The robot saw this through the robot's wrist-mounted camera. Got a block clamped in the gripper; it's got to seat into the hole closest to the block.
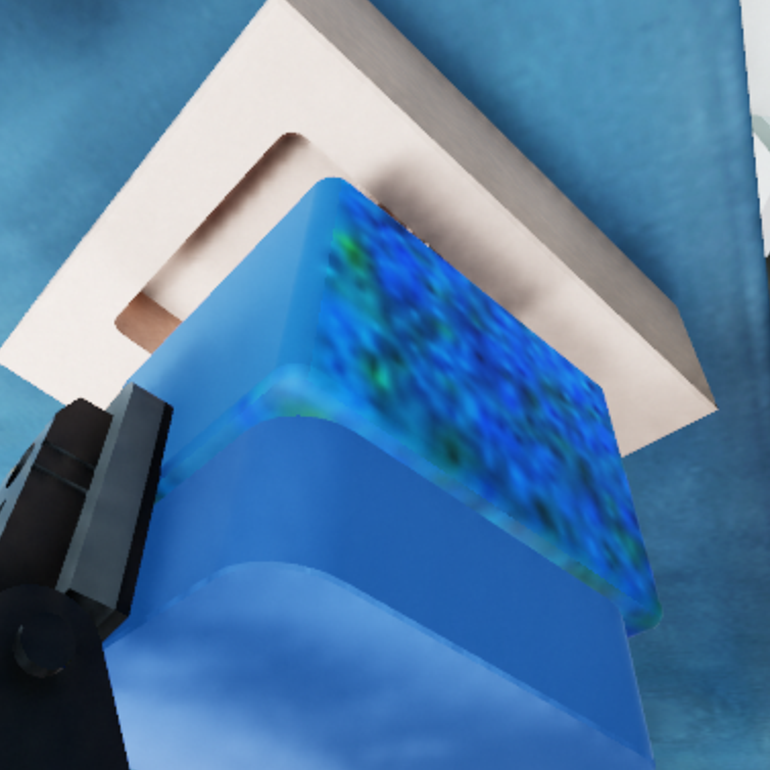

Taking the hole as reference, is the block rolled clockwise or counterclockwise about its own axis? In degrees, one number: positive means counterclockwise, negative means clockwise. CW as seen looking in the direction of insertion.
1
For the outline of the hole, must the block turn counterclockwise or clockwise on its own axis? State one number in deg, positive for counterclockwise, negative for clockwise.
-1
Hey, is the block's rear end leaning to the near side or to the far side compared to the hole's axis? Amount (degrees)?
Far side, 1°
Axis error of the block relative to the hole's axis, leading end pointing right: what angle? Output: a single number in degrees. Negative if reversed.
-2
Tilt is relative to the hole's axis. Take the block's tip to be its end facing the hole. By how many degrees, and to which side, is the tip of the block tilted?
2° to the left
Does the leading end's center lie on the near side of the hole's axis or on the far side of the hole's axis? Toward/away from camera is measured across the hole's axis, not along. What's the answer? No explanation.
Near side
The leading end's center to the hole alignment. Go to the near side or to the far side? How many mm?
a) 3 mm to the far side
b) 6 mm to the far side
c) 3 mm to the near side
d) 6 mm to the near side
b
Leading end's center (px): (350, 392)
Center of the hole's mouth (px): (310, 331)
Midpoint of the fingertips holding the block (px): (304, 544)
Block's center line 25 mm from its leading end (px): (339, 503)
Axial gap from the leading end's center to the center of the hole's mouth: 23 mm
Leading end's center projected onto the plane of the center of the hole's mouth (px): (362, 317)
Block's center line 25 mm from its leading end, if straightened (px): (334, 500)
